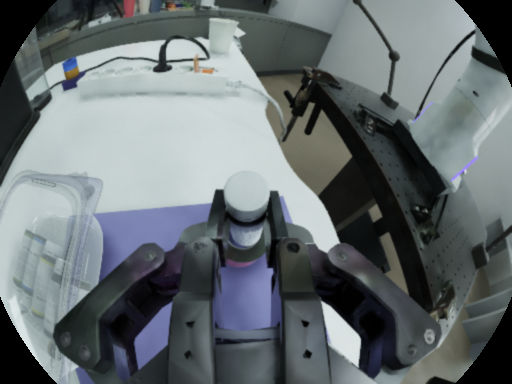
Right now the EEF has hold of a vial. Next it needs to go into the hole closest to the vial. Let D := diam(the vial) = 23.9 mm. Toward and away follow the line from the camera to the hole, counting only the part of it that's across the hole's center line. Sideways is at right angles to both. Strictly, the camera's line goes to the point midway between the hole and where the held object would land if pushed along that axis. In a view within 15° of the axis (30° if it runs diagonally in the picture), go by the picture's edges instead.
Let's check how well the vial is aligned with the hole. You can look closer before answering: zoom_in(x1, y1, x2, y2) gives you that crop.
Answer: zoom_in(200, 150, 340, 290)
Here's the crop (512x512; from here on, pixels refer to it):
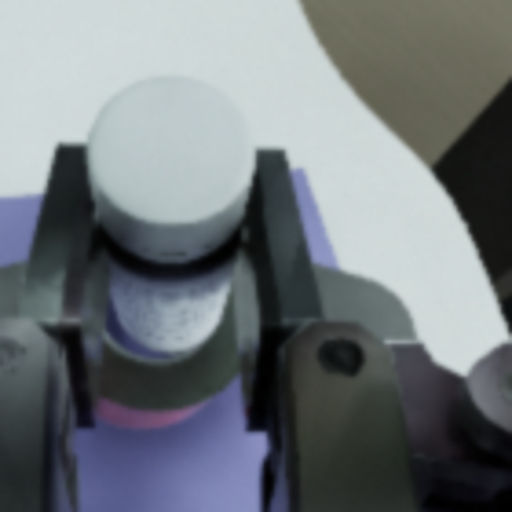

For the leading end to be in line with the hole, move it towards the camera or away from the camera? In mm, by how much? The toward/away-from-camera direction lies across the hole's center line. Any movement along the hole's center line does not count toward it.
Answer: Away, 0.5 mm

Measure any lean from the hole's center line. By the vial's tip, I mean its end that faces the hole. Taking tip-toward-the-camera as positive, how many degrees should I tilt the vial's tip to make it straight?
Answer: 11 degrees

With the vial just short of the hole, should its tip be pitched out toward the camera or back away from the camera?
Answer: Out toward the camera

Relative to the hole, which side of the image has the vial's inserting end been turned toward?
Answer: Right

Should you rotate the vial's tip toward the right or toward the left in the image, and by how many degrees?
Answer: Toward the left, 7°
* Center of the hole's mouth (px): [153, 302]
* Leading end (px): [169, 303]
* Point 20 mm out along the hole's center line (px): [170, 268]
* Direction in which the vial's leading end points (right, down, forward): [-0.05, 0.45, 0.89]
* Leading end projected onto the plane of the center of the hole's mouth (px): [165, 310]
